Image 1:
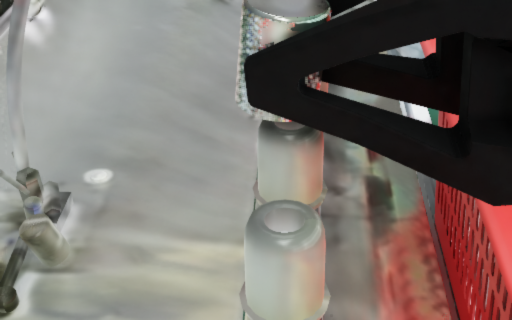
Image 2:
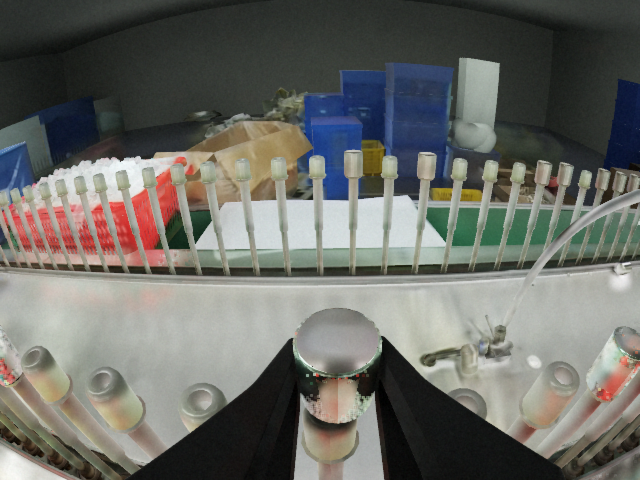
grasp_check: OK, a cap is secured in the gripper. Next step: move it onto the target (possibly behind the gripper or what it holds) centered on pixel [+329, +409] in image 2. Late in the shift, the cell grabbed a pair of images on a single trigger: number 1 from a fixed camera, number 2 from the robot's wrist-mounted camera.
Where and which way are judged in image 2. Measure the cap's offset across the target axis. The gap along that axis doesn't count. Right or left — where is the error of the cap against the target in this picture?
Right
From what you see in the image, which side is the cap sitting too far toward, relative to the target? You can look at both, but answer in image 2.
The right
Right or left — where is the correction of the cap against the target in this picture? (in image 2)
Left
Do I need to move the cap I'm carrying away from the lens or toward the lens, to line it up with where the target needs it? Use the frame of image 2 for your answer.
I need to move it toward the lens.
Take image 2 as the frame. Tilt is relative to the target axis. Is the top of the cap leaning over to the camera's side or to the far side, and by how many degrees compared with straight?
To the camera's side, 4.8 degrees.
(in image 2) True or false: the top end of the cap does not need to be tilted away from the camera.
False
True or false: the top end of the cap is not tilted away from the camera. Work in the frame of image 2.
True
